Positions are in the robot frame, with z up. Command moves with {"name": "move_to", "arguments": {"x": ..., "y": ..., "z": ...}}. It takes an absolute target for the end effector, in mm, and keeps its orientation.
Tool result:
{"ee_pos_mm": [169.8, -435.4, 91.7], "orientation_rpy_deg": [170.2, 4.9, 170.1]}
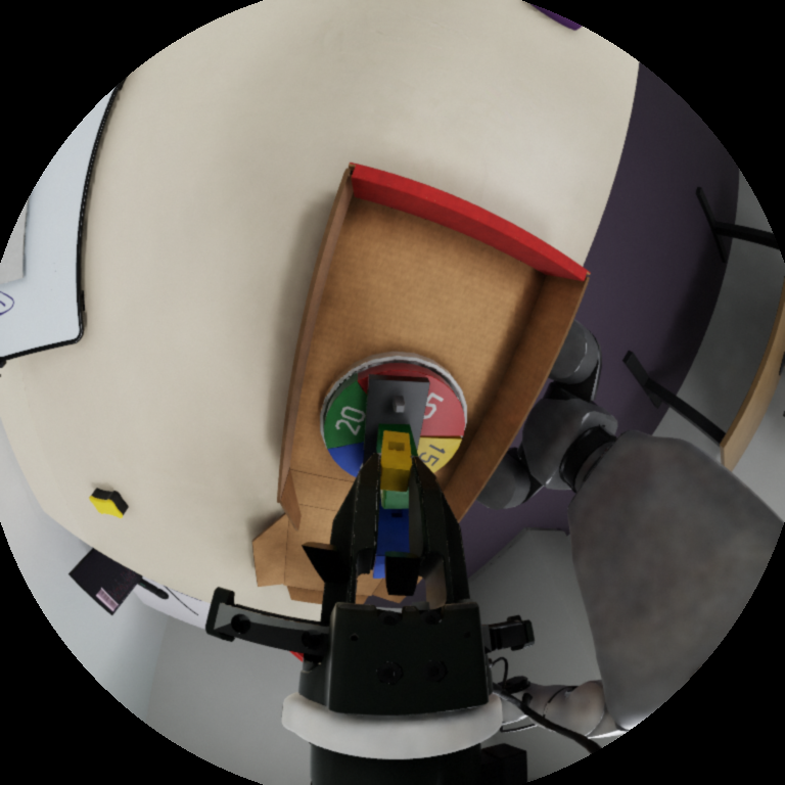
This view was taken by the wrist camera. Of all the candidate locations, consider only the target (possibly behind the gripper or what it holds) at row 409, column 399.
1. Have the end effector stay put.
{"name": "move_to", "arguments": {"x": 169.8, "y": -435.4, "z": 91.7}}

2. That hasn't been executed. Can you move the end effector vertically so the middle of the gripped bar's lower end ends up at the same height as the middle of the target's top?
{"name": "move_to", "arguments": {"x": 169.8, "y": -435.4, "z": 67.5}}
